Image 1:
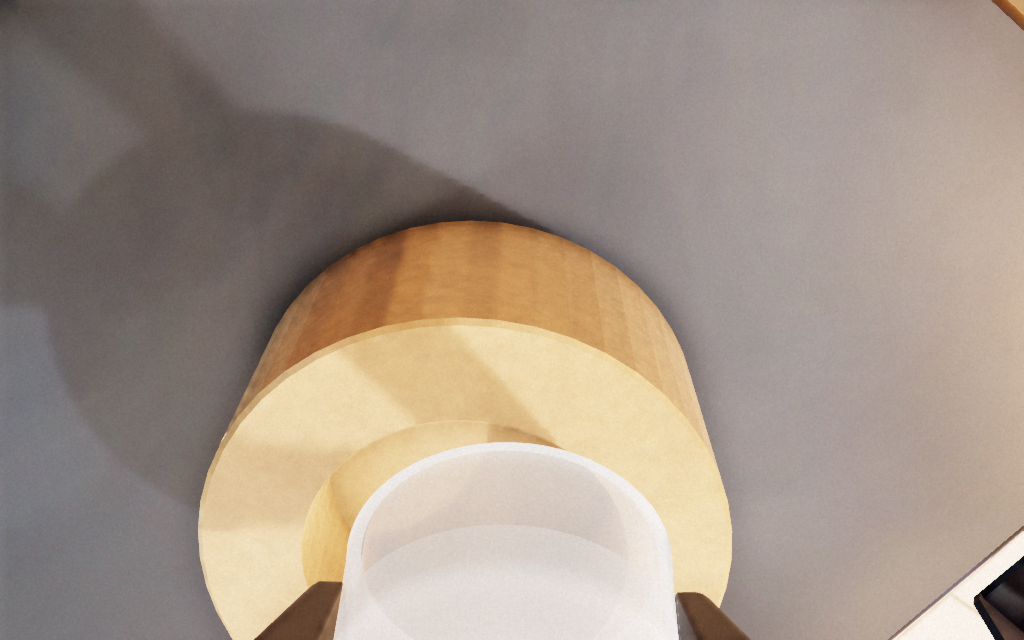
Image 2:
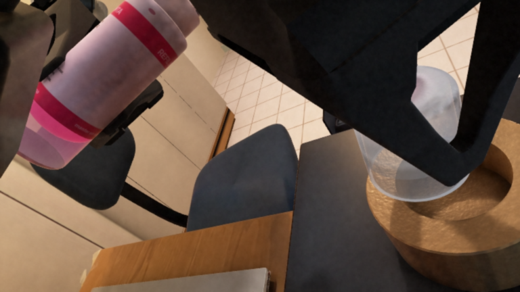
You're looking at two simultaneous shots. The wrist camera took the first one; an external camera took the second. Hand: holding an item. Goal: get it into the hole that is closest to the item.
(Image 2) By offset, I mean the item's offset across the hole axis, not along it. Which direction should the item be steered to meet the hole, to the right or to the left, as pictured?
It should be steered to the right.
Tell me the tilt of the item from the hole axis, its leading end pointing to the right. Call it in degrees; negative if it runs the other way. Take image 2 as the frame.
-7
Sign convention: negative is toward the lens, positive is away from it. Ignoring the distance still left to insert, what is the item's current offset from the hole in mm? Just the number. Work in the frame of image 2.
1
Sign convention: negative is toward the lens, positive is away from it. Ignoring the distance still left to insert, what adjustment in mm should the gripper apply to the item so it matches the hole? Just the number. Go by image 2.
-1
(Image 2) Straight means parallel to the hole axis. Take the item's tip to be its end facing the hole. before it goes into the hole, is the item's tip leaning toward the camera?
yes
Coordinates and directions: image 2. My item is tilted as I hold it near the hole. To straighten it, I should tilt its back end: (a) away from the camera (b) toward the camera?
b
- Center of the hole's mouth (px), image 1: (464, 561)
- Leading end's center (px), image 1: (509, 566)
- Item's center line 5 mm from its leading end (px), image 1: (508, 600)
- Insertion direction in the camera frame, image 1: [0.01, -0.42, 0.91]
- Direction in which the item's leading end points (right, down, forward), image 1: [0.02, -0.54, 0.84]
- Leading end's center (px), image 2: (416, 164)
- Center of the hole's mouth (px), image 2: (448, 174)
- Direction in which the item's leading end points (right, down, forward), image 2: [0.44, 0.70, 0.56]
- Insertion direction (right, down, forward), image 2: [0.55, 0.63, 0.55]
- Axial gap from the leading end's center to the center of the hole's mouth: 1.0 cm
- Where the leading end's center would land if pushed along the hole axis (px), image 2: (423, 179)
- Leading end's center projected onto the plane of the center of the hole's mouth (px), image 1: (510, 513)
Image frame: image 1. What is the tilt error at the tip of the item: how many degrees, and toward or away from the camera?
8° toward the camera
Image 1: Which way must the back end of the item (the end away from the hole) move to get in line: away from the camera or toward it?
Toward it
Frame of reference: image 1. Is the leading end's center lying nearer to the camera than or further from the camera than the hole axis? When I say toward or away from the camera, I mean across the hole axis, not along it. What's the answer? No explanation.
Nearer
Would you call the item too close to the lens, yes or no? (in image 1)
Yes
